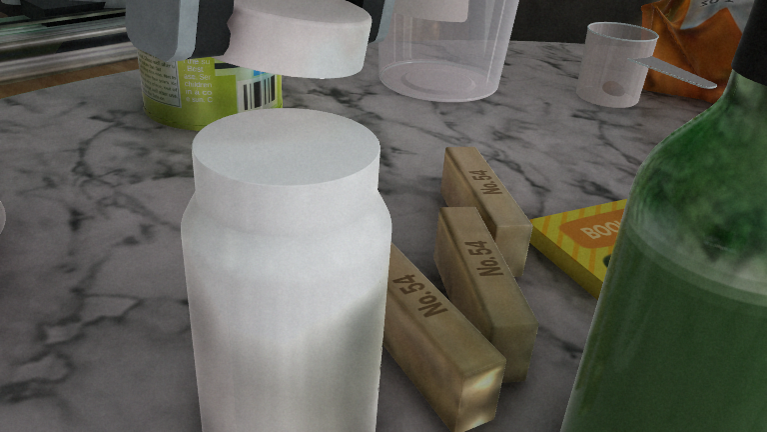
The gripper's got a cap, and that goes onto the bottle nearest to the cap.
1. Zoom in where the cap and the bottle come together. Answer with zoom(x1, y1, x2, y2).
zoom(120, 0, 460, 340)
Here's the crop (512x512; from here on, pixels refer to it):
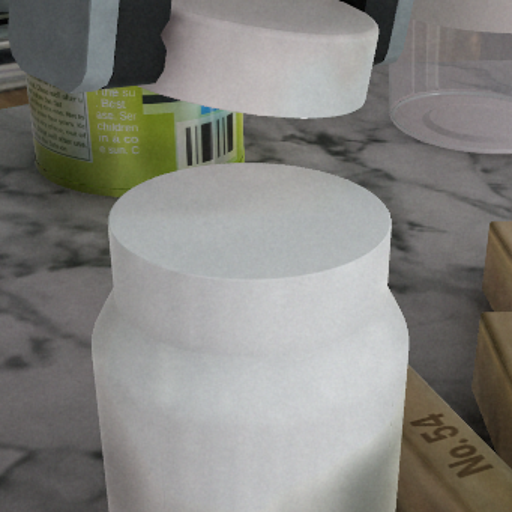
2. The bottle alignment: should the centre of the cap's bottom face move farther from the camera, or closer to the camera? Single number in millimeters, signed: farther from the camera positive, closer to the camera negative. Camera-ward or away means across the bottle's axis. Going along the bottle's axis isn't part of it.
-36.0
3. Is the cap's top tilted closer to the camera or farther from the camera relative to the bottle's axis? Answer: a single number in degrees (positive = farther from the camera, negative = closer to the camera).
2.4
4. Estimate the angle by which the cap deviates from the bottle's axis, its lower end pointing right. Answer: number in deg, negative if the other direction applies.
-9.1
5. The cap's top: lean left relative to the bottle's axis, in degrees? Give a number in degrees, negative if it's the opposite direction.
-9.1
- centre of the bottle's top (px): (252, 214)
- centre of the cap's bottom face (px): (231, 72)
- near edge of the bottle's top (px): (254, 280)
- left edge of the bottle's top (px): (107, 213)
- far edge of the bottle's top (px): (250, 161)
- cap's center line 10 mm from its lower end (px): (239, 13)
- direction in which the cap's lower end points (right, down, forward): [-0.21, 0.87, 0.44]
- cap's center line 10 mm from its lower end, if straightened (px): (229, 12)
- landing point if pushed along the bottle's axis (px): (232, 129)
